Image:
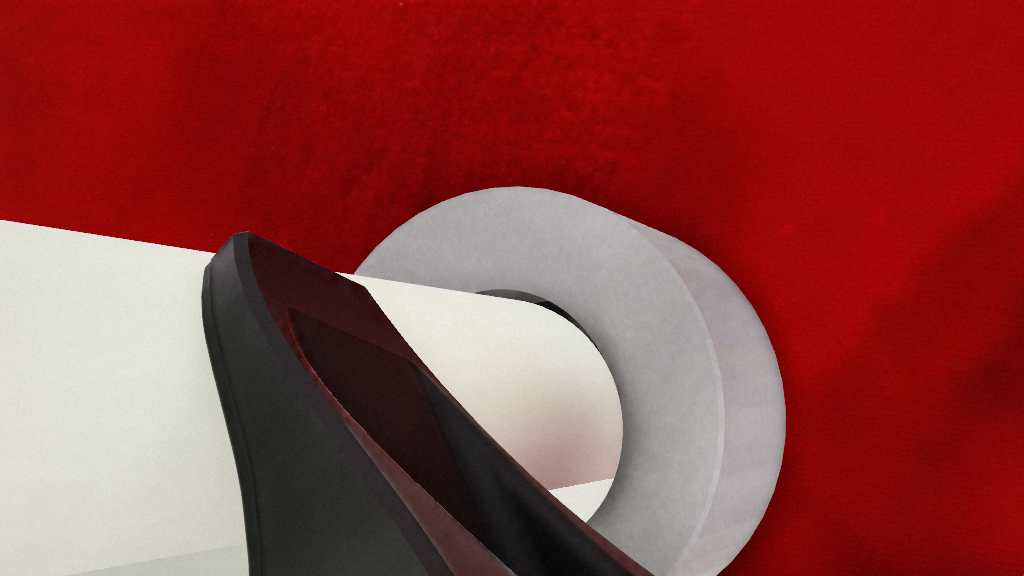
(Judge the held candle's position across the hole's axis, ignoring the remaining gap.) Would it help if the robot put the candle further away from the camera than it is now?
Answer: Yes
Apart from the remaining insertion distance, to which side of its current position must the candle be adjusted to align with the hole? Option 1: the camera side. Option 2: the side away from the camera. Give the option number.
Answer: 2
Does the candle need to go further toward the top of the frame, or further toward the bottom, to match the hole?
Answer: Further toward the top
